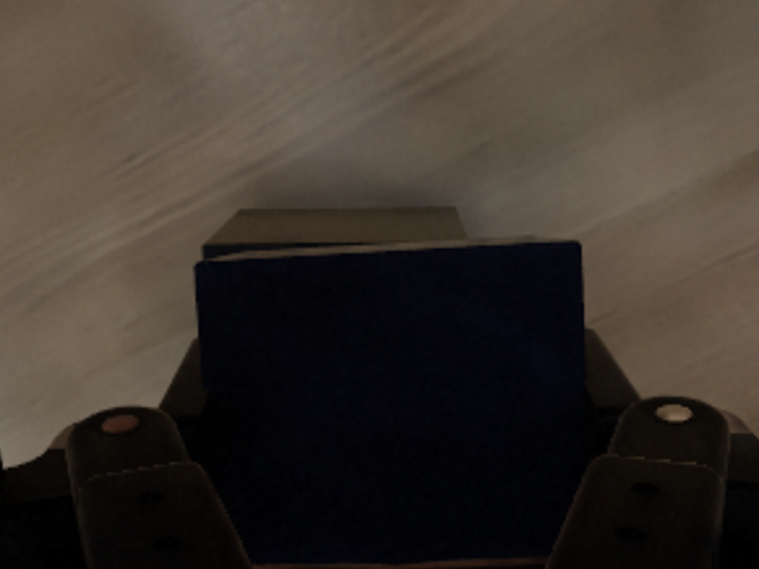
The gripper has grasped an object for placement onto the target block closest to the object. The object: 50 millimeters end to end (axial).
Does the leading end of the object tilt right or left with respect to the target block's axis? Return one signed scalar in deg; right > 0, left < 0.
0
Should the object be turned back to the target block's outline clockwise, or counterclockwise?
clockwise
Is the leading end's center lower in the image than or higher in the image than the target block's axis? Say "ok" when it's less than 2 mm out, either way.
higher
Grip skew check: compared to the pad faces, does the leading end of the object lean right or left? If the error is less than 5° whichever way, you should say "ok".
ok
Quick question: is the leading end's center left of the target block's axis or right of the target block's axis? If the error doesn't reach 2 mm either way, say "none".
right
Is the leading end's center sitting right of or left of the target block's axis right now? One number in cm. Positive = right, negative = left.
1.5
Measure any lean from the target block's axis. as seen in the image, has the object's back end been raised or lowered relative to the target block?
it's been raised.
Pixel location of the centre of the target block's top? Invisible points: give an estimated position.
[339, 373]
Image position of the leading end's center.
[395, 385]
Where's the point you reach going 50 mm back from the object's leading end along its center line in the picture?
[396, 444]
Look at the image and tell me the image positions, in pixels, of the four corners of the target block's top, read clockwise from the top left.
[199, 243], [472, 240], [470, 495], [214, 497]
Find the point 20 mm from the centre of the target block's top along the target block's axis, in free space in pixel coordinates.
[334, 396]
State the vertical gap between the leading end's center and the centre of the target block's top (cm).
8.1 cm
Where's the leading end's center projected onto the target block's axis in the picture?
[314, 495]
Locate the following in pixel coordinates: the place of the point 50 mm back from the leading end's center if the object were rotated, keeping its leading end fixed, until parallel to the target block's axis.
[393, 492]
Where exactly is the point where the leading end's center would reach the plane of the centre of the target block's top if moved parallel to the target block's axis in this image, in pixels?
[397, 292]
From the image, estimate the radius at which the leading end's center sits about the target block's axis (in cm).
2.5 cm
